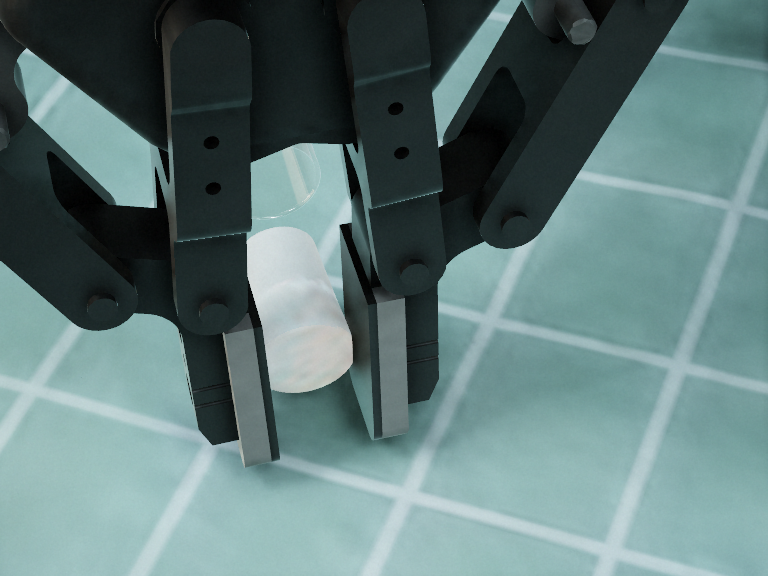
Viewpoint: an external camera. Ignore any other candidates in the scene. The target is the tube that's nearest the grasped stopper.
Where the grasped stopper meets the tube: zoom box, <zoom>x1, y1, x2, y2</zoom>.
<zoom>110, 80, 420, 390</zoom>
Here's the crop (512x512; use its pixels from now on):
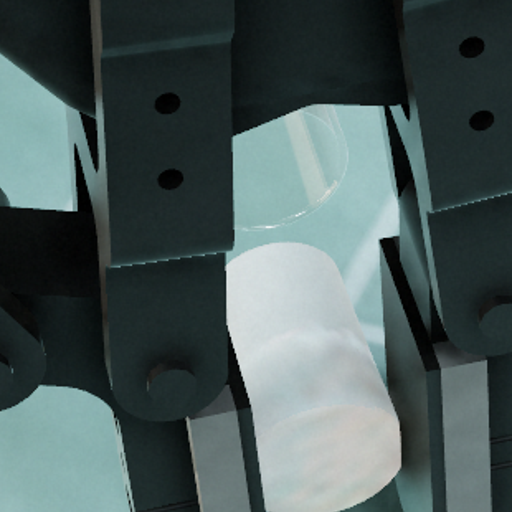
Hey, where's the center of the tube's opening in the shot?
(267, 169)
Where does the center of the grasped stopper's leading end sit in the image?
(273, 285)
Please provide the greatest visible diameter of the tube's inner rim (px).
152
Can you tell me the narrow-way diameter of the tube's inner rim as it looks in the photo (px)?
111
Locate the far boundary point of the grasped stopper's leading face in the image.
(287, 327)
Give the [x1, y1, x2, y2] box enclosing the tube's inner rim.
[193, 110, 341, 226]
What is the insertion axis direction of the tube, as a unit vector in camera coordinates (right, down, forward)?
[-0.25, -0.68, 0.69]
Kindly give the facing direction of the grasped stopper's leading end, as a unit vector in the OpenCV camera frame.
[-0.24, -0.73, 0.64]
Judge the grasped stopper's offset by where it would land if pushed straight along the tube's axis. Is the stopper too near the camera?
No
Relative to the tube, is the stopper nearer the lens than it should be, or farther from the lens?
Farther
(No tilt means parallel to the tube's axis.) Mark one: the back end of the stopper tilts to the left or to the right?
left
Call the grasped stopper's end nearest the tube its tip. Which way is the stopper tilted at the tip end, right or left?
Right
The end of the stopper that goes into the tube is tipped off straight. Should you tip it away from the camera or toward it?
away
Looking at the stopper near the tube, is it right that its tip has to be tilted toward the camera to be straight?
No
